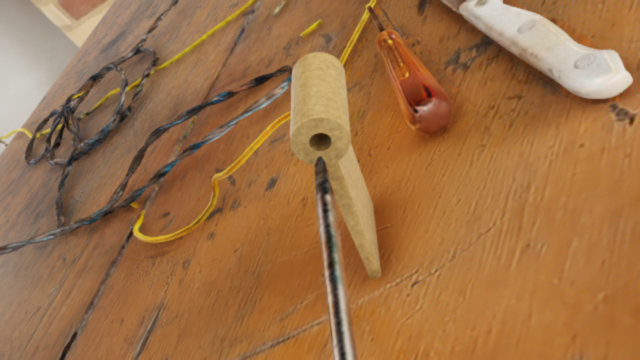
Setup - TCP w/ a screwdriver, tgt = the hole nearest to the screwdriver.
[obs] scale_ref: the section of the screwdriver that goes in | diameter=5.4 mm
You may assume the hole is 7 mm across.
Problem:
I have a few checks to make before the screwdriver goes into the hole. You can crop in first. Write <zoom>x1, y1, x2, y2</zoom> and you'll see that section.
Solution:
<zoom>260, 90, 370, 200</zoom>
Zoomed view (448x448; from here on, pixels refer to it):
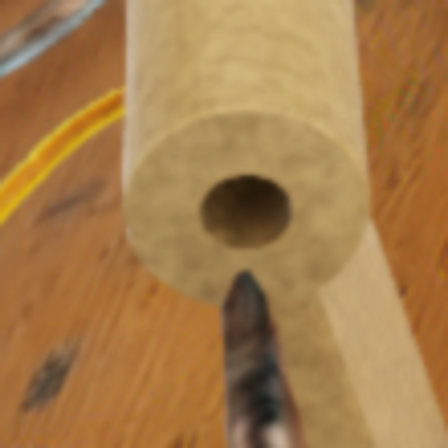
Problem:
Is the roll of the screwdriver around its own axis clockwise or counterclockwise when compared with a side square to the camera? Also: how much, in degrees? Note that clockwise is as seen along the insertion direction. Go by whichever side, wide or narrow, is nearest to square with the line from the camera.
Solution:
12 degrees counterclockwise
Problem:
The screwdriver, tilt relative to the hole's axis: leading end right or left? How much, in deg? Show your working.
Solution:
Leading end at (244,274)
10 mm back along its center line: (255,361)
If it were straight, that would be at (247,358)
The difference has a component of 8.8 px right
At about 13.99 px/mm, that's 8.8 / 13.99 = 0.6 mm
Its tail end leans asin(0.6 / 10) = 3° that way, so its leading end points left
So: 3 degrees left
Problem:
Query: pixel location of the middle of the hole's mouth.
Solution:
(246,212)
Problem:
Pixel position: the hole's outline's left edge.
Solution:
(200,213)
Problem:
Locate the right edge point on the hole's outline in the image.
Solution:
(292,211)
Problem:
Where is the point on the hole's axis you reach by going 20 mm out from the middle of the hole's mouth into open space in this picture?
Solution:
(251,377)
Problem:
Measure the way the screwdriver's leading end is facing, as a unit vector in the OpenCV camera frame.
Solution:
[-0.08, -0.64, 0.76]
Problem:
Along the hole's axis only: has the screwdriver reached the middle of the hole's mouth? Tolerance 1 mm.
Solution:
No
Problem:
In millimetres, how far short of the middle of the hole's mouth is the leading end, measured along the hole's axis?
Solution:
7.9 mm
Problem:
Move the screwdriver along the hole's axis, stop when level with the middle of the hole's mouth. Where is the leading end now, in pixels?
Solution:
(242,212)
